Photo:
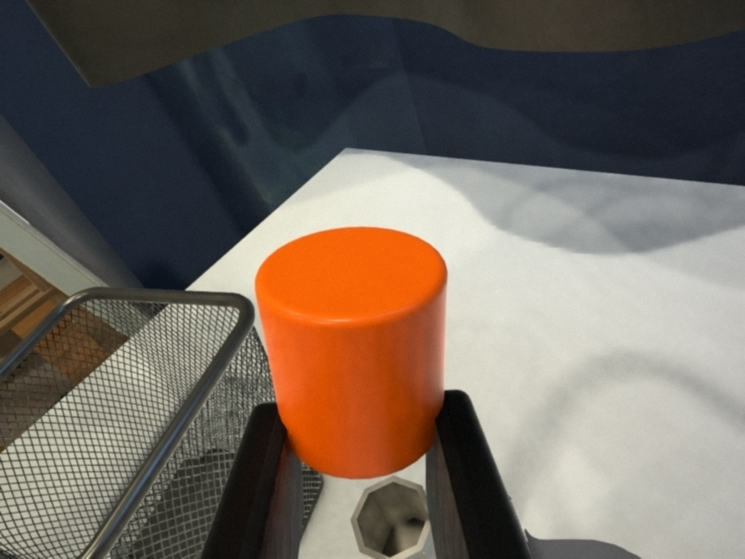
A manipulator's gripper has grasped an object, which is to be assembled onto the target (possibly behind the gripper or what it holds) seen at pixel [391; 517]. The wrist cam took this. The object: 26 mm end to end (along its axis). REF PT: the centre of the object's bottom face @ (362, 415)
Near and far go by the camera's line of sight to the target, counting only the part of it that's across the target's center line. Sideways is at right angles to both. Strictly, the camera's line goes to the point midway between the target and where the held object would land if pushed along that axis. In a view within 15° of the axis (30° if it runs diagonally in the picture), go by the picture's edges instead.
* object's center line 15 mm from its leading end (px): (356, 336)
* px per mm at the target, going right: 4.6
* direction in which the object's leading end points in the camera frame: [0.05, 0.86, 0.51]
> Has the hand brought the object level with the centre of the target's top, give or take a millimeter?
no
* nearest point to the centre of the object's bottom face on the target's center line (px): (314, 399)
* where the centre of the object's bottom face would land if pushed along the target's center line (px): (430, 534)
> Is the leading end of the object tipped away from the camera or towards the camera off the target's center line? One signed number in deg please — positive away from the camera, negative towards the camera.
-3
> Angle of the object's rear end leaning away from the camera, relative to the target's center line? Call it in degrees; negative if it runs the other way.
+3
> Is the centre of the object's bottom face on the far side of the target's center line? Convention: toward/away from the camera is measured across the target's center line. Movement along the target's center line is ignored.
no
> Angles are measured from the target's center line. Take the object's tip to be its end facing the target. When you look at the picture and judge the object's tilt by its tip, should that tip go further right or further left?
The tip should go further right.
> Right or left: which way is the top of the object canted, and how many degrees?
Right, 18 degrees
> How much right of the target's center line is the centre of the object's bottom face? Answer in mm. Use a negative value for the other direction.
+5.1
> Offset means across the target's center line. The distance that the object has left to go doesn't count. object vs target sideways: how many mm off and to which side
5.1 mm, right
